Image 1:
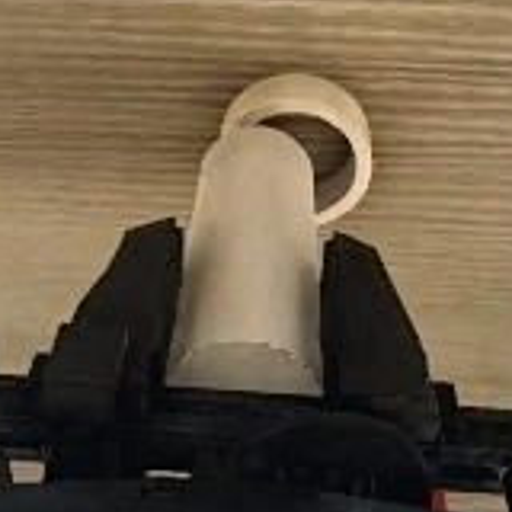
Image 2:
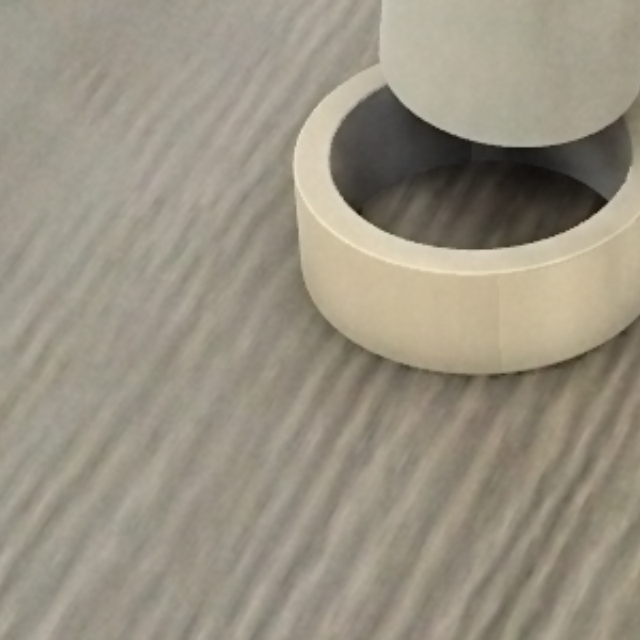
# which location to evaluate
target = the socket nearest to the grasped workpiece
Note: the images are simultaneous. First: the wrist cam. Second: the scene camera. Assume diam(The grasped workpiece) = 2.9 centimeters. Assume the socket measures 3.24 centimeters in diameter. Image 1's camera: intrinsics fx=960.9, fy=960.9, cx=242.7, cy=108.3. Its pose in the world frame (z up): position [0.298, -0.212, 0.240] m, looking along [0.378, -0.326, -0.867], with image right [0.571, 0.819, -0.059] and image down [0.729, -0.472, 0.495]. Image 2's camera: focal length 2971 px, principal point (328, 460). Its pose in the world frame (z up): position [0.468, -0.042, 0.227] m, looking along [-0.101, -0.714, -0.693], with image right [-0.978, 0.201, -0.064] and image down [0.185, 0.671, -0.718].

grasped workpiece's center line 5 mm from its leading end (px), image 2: (515, 24)
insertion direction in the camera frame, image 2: [0.06, 0.72, 0.69]

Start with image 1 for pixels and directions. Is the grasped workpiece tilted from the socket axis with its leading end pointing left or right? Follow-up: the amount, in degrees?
left, 1°
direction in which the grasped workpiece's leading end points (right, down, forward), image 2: [-0.04, 0.67, 0.74]
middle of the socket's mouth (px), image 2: (480, 150)
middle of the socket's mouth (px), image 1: (294, 166)
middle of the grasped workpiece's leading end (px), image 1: (256, 176)
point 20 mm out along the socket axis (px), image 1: (293, 211)
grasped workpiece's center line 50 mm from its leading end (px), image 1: (250, 282)
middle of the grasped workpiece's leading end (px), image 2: (511, 60)
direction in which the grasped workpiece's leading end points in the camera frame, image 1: [0.04, -0.38, 0.92]
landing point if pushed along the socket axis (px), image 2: (512, 99)

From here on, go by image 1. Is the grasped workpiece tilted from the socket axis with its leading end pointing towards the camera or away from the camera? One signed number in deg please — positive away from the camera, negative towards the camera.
7

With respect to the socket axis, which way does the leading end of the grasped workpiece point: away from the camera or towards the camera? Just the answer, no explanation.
away
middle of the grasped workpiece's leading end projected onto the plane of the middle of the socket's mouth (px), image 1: (257, 165)
